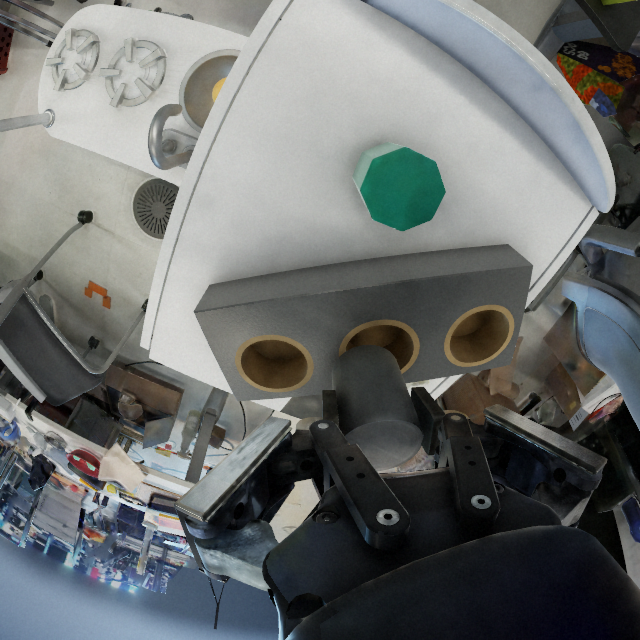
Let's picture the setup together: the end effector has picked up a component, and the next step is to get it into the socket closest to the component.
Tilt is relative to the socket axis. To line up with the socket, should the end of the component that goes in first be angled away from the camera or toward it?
toward
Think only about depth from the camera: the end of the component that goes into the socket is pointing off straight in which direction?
Away from the camera
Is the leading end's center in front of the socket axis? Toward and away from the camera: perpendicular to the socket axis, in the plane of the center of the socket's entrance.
No
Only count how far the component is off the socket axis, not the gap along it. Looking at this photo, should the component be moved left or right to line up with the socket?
It should be moved right.
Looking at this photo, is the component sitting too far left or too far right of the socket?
It's sitting too far left.
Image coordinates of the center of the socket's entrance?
(379, 353)
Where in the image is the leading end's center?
(365, 371)
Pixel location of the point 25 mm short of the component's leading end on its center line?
(370, 398)
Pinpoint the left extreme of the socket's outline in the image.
(344, 359)
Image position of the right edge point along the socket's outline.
(414, 346)
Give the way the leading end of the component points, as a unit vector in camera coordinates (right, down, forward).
[-0.01, -0.48, 0.88]
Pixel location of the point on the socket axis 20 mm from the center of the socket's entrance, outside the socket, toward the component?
(384, 375)
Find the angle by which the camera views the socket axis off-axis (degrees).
42.4
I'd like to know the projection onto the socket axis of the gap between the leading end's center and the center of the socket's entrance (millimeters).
4.6
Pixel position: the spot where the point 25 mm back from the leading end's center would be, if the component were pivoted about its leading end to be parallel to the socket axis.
(369, 401)
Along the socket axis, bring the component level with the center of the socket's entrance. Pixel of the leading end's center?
(364, 366)
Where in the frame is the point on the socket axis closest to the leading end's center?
(380, 358)
